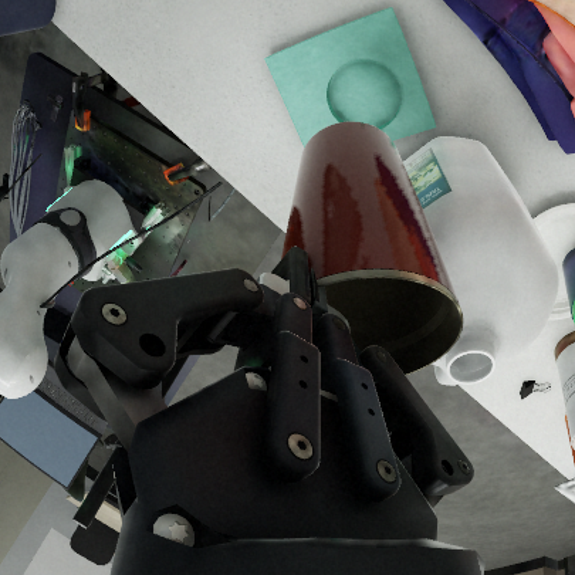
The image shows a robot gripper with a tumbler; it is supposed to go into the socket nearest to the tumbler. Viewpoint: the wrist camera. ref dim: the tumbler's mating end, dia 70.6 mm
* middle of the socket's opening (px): [363, 96]
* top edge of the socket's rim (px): [365, 59]
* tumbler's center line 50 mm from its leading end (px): [354, 210]
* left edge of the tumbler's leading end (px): [300, 164]
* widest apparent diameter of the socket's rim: 76 px
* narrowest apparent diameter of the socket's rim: 72 px
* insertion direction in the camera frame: [0.24, -0.47, 0.85]
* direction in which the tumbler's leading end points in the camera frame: [0.05, -0.66, 0.75]
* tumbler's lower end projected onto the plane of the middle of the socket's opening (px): [366, 117]
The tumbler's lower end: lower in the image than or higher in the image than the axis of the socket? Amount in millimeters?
lower, 21.4 mm
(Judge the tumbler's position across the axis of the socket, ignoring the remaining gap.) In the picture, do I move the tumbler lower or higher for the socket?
Move it higher in the picture.
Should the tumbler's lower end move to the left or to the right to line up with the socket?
left
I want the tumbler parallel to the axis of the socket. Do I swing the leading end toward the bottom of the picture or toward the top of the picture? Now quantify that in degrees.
down, 12°
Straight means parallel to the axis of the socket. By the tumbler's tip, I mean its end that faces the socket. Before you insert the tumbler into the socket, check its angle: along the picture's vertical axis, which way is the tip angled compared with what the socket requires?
Up
